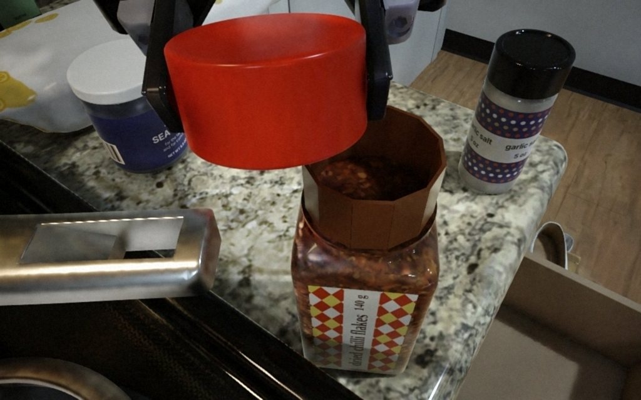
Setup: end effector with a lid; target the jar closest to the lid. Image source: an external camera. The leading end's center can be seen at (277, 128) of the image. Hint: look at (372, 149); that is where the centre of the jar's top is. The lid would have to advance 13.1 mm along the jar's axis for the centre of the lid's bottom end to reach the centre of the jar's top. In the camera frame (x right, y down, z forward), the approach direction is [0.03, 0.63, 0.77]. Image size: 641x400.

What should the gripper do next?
Swing the lid's top 2° to the right and 16° toward the viewer, pivoting on its leading end. Move the lid 30.7 mm to the right and 3.4 mm away from the viewer. Then guide it straight on.
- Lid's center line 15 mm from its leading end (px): (271, 81)
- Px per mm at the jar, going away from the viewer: 2.1
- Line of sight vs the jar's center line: 46°
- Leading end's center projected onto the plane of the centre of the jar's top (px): (281, 158)
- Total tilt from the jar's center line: 16°
